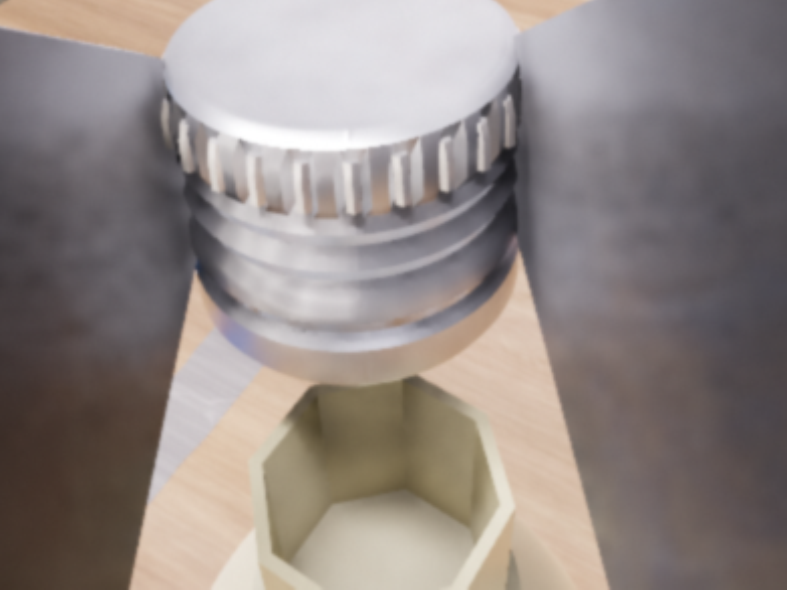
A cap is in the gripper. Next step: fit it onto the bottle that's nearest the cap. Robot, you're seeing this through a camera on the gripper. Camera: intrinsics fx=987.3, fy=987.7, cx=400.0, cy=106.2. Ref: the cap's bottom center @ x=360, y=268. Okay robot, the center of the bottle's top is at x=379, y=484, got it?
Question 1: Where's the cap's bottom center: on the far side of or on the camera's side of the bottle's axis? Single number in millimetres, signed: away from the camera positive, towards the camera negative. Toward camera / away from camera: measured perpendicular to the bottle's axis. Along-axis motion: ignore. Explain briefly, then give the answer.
Bottom at x=360, y=268, bottle at x=379, y=484
Gap along the axis ≈ 14.0 mm
Pushed straight on, it lands at x=366, y=345
Its miss has a component of 138.8 px away from the camera
Scale that way ≈ 8.16 px/mm
Offset = 138.8 / 8.16 = 17.0 mm
Final answer: 17.0
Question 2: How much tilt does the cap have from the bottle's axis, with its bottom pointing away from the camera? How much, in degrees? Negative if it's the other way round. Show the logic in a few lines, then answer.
If it were straight, the cap would be seen about 39° from end-on
It's seen about 47° from end-on
Its top leans 47 - 39 = 8° away from the camera, so its bottom points towards the camera
Final answer: -8
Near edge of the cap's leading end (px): x=369, y=392
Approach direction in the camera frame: [0.02, 0.75, 0.66]
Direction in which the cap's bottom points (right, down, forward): [0.04, 0.83, 0.56]
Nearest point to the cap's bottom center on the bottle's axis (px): x=373, y=410
